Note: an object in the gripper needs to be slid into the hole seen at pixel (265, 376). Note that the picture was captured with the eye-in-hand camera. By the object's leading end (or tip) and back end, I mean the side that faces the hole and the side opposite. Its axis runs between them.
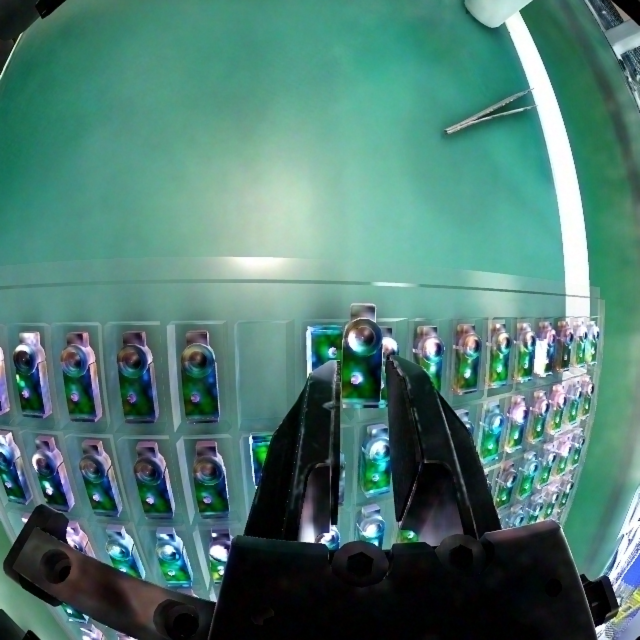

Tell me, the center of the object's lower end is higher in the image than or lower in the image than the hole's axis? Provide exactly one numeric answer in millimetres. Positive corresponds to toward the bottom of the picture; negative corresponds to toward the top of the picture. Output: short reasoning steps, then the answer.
Leading end at [361, 352], hole at [265, 376]
Gap along the axis ≈ 15.9 mm
Pushed straight in, it lands at [344, 347]
Its miss has a component of 25.8 px toward the top of the picture
Scale that way ≈ 2.68 px/mm
Offset = 25.8 / 2.68 = 9.6 mm
=> -9.6
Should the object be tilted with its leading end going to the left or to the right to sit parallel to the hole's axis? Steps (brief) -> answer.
Leading end at [361, 352]
10 mm back along its center line: [363, 360]
If it were straight, that would be at [374, 357]
The difference has a component of 10.5 px to the left
At about 2.97 px/mm, that's 10.5 / 2.97 = 3.5 mm
Its back end leans asin(3.5 / 10) = 20° that way, so its leading end points to the right
=> left
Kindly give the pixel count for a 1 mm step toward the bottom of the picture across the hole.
2.7
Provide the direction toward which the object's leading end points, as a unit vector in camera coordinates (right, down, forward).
[0.07, -0.12, 0.99]
